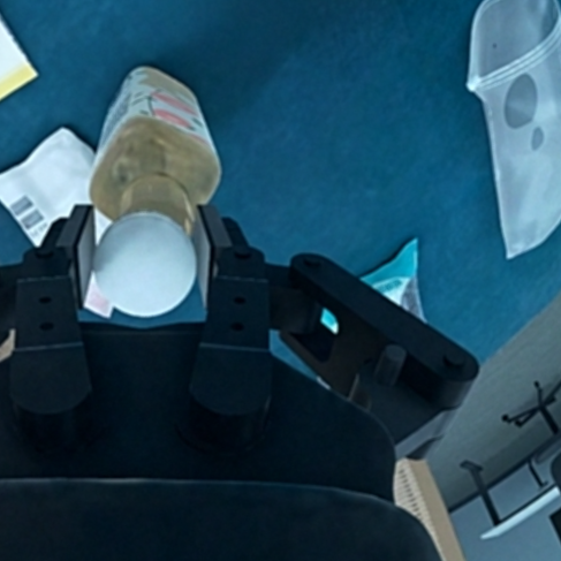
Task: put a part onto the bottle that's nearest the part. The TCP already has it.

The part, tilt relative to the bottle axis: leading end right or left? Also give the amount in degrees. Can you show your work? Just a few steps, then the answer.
Leading end at (144, 259)
10 mm back along its center line: (144, 262)
If it were straight, that would be at (144, 275)
The difference has a component of 0.2 px right
At about 2.74 px/mm, that's 0.2 / 2.74 = 0.1 mm
Its back end leans asin(0.1 / 10) = 1° that way, so its leading end points left
Final answer: 1° left

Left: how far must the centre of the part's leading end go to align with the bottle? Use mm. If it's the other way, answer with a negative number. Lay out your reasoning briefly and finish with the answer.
Leading end at (144, 259), bottle at (155, 230)
Gap along the axis ≈ 19.3 mm
Pushed straight on, it lands at (145, 231)
Its miss has a component of 10.8 px left
Scale that way ≈ 2.36 px/mm
Offset = 10.8 / 2.36 = 4.6 mm
Final answer: -4.6

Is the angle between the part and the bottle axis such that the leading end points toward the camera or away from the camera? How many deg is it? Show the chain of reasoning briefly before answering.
Leading end at (144, 259)
10 mm back along its center line: (144, 262)
If it were straight, that would be at (144, 275)
The difference has a component of 10.3 px toward the camera
At about 2.14 px/mm, that's 10.3 / 2.14 = 4.8 mm
Its back end leans asin(4.8 / 10) = 29° that way, so its leading end points away from the camera
Final answer: 29° away
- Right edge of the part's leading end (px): (194, 257)
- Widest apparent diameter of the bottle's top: 75 px
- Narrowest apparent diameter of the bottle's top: 63 px
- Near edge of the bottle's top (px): (155, 197)
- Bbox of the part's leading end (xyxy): [96, 210, 193, 306]
